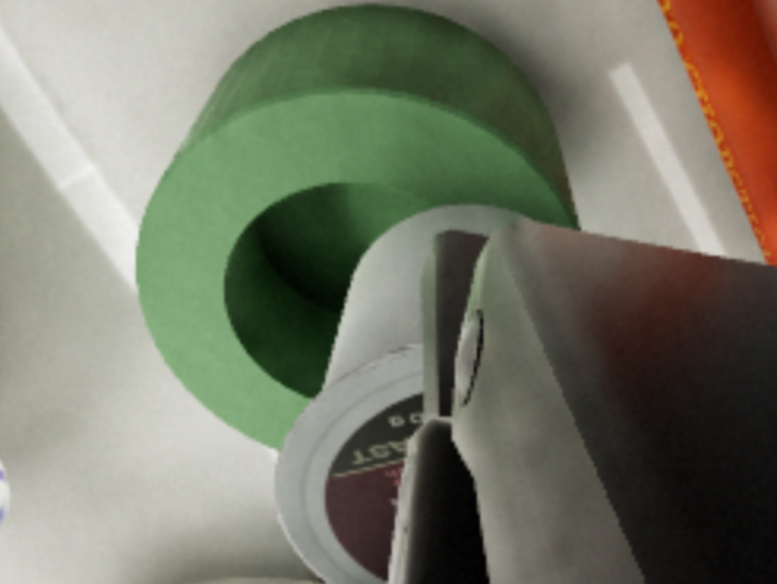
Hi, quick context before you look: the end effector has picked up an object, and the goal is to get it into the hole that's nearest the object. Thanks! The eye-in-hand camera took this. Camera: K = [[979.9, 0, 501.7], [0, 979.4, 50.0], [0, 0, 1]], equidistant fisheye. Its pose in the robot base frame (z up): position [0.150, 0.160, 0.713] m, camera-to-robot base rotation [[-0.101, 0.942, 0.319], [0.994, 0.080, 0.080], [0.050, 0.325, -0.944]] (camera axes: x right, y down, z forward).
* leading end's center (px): (464, 301)
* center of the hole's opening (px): (359, 304)
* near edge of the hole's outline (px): (362, 182)
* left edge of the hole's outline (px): (223, 293)
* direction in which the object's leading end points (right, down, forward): [-0.09, -0.33, 0.94]
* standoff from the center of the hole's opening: 0.0008 m
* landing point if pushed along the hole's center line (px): (464, 298)

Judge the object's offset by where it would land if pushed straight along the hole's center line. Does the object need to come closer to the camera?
No.

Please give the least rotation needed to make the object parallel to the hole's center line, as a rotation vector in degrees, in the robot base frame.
[2, 0, 0]

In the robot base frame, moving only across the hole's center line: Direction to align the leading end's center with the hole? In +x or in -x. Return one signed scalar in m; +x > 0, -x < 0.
0.0025

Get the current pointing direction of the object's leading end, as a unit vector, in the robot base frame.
[0.00, -0.04, -1.00]

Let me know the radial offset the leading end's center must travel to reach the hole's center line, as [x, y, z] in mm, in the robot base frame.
[2.5, -16.5, 0.0]
